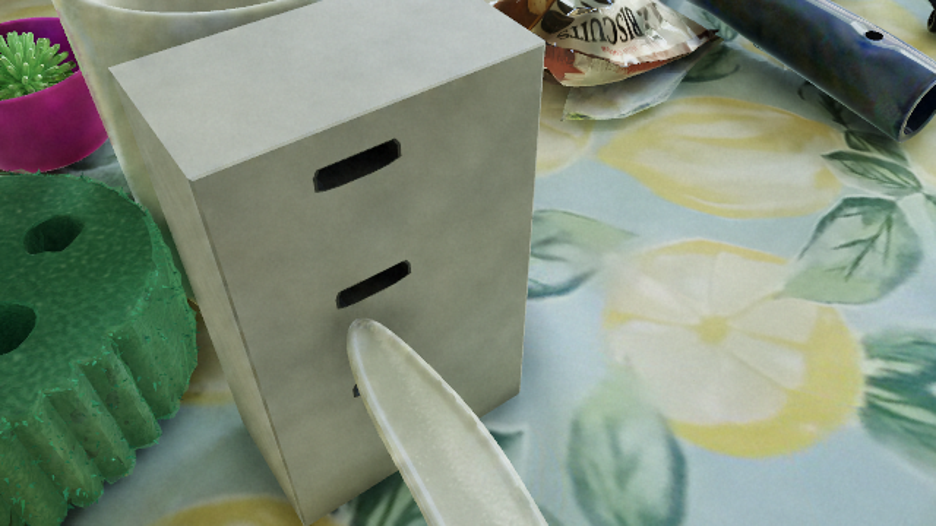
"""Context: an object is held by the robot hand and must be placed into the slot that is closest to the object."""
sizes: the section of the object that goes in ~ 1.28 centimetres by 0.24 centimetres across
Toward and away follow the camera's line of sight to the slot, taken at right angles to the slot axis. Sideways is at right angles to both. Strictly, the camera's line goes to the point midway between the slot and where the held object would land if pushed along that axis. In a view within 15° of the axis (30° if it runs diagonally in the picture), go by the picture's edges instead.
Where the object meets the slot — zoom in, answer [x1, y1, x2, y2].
[250, 200, 530, 480]
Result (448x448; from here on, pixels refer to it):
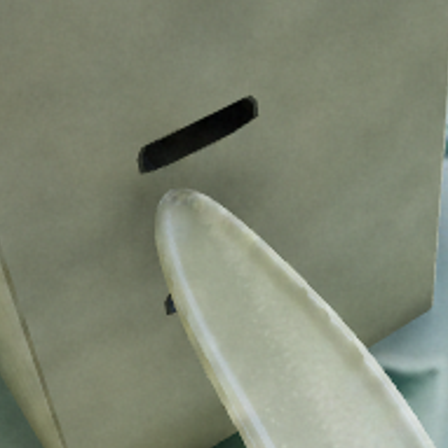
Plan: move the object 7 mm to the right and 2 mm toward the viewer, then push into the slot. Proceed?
No. Tilt the object's back end 4° to the right and 14° away from the viewer, pivoting on its leading end. Turn it 8° clockwise, as seen from its back end. Then make that move, and slide it straight in.
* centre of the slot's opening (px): (199, 135)
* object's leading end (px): (170, 193)
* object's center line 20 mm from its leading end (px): (234, 294)
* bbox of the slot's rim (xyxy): [142, 97, 253, 170]
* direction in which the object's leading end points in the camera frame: [-0.44, -0.48, 0.76]
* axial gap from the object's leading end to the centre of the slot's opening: 3 mm
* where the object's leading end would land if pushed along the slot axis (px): (159, 179)
